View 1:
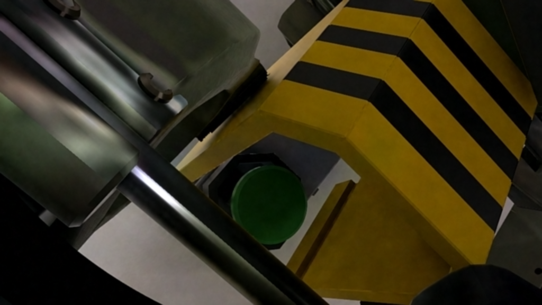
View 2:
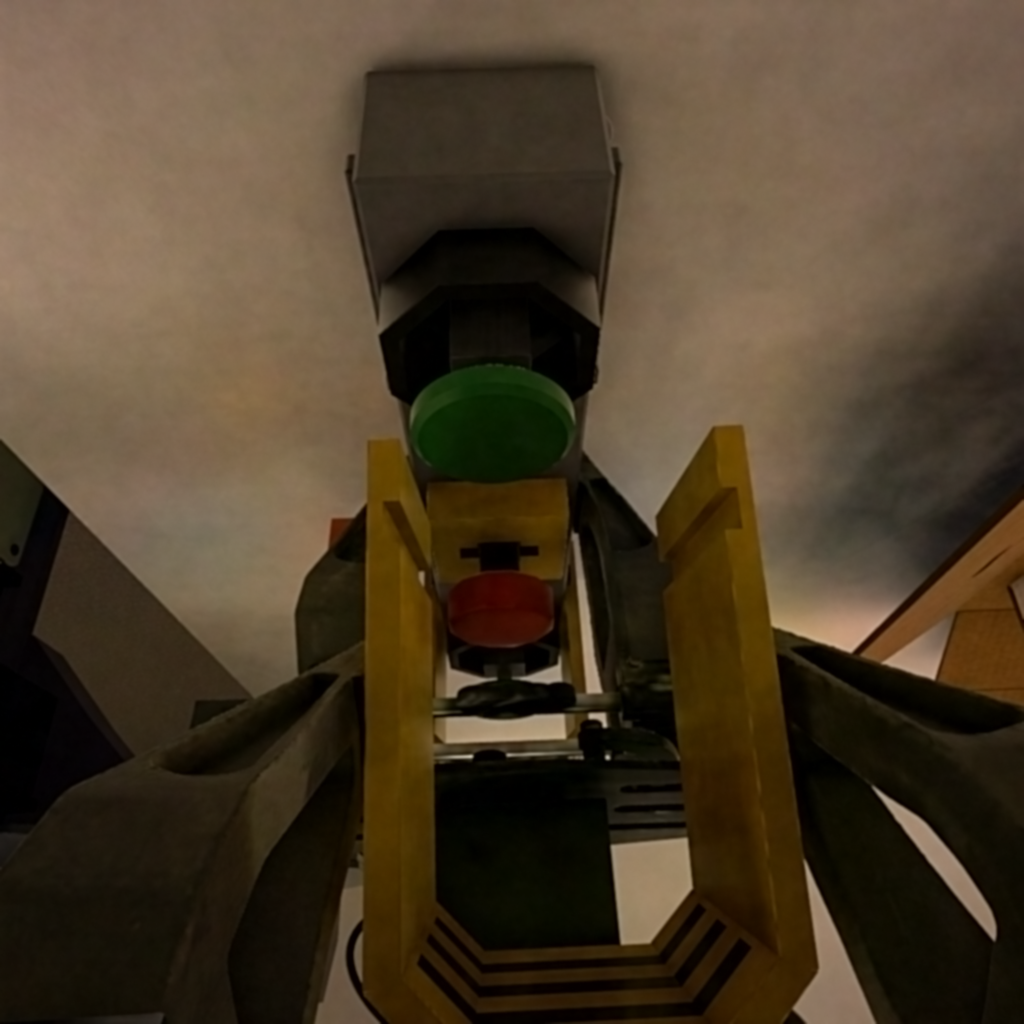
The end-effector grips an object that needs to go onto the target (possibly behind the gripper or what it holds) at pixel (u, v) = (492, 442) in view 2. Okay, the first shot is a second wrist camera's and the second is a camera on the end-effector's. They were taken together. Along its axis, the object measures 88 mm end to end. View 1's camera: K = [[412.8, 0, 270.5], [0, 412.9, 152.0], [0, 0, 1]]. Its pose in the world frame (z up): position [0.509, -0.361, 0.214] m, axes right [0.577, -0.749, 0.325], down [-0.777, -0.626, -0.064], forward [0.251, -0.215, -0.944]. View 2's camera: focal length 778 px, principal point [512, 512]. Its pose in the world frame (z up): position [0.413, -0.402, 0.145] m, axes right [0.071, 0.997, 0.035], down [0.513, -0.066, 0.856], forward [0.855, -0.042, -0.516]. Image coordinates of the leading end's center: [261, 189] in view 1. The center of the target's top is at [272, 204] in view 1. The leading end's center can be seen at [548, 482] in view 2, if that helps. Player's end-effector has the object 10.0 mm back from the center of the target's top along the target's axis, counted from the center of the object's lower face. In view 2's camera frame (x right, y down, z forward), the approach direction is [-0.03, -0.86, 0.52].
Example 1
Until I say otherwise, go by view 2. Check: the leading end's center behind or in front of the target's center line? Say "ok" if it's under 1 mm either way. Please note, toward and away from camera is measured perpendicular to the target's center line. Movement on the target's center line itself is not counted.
ok
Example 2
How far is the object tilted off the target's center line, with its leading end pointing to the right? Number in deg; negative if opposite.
0
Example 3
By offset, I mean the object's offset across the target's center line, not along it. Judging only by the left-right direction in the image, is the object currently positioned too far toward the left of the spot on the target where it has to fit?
No
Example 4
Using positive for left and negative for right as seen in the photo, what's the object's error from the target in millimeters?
-10.2 mm
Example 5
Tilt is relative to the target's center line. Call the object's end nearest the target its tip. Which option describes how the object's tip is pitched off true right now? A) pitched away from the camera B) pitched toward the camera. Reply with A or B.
B
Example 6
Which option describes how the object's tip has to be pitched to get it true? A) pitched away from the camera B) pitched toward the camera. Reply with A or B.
A
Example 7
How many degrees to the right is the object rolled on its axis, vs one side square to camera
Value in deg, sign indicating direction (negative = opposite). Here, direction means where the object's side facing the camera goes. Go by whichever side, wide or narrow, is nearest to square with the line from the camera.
+4
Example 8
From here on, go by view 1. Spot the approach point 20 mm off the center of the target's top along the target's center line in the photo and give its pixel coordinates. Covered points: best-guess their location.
[291, 208]
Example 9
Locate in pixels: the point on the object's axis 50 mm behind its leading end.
[342, 157]
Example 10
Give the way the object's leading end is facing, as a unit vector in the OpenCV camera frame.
[-0.46, 0.25, 0.85]
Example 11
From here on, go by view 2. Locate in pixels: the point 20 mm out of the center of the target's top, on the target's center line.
[495, 532]
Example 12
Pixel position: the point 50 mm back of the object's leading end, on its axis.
[565, 764]
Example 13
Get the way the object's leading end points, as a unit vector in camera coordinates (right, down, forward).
[-0.04, -0.96, 0.29]
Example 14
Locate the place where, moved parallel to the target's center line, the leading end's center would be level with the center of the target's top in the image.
[545, 439]
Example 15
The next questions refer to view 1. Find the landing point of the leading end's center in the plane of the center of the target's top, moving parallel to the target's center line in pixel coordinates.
[253, 189]
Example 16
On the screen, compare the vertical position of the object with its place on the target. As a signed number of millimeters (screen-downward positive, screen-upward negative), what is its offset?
-5.3 mm
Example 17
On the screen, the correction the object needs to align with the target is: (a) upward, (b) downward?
(b) downward
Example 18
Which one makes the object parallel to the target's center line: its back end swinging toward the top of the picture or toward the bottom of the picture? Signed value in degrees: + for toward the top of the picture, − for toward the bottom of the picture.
-12
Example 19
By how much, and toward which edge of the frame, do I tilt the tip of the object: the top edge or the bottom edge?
12° toward the top edge
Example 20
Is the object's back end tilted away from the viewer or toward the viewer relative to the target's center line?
Away
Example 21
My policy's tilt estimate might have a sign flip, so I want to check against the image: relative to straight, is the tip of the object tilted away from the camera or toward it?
The tip is tilted toward the camera.
